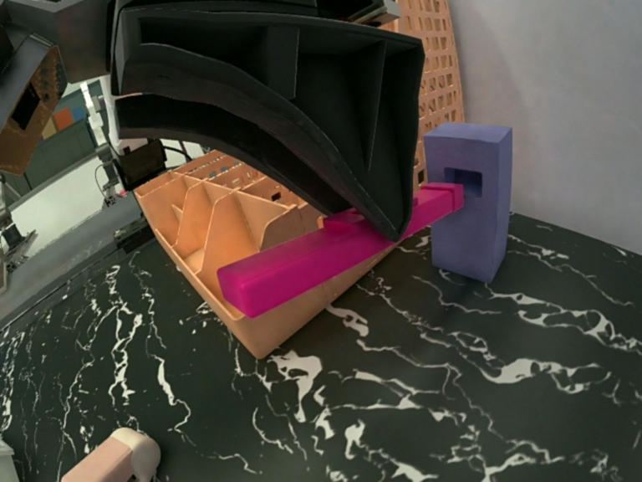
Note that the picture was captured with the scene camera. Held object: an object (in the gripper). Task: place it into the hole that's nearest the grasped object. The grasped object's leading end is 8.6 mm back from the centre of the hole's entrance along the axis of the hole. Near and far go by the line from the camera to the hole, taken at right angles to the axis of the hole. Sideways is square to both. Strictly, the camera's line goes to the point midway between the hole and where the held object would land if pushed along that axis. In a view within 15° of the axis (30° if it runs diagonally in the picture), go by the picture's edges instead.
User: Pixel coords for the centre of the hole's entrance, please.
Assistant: (462, 182)
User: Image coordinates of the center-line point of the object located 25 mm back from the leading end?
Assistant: (429, 202)
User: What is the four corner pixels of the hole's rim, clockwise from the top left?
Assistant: (443, 166), (482, 172), (481, 198), (445, 191)
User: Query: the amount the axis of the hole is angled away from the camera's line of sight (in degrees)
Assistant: 32
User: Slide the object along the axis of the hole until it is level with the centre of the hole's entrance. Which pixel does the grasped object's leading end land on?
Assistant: (452, 188)
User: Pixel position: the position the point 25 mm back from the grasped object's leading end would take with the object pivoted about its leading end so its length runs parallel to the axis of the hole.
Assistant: (430, 211)
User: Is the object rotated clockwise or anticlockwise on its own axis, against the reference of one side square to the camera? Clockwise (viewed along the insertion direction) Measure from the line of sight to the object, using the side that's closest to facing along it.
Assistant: clockwise
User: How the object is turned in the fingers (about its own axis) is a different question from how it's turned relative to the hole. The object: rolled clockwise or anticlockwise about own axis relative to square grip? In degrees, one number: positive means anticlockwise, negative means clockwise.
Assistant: -4
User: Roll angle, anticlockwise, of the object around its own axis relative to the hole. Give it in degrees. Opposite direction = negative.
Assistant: 6
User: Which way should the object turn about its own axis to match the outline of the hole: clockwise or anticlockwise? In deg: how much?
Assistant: 6° clockwise
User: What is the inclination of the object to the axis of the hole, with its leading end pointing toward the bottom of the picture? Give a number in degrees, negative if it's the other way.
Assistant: 10
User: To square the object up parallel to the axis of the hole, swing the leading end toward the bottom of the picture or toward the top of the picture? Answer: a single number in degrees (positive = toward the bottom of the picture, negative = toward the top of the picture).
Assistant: -10
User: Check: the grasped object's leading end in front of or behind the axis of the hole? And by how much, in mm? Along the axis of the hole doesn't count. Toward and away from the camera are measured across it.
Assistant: 10 mm behind
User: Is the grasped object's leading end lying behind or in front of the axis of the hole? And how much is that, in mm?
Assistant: 10 mm behind
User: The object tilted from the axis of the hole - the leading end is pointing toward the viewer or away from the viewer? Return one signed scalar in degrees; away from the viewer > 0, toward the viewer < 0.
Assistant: 9
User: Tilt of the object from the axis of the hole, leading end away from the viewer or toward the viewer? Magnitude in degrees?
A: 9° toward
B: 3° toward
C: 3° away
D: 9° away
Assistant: D
